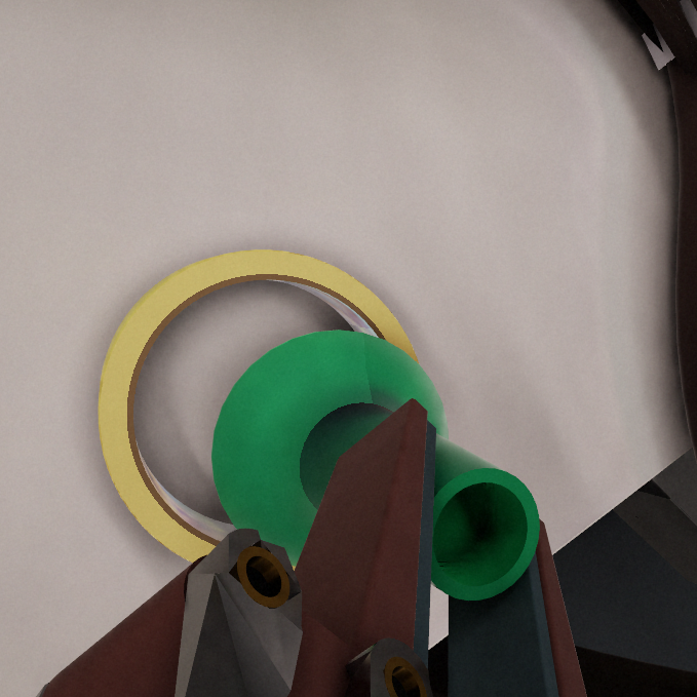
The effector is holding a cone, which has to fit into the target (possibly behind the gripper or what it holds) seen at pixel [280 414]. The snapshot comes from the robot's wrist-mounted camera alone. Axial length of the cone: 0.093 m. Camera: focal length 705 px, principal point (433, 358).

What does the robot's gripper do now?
Swing the cone's back end 3 deg up in the image, pivoting on its leading end. Shift the cone 15.2 mm left and 10.2 mm up in the image. Then guide it straight in.
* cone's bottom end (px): (335, 449)
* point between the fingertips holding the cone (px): (442, 500)
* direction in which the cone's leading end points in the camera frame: [-0.39, -0.05, 0.92]
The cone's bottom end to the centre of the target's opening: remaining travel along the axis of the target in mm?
Hard to tell when looking along the axis: roughly 0 to 21 mm. A side view would help.
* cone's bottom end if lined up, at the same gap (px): (283, 415)
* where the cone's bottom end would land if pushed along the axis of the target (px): (331, 447)
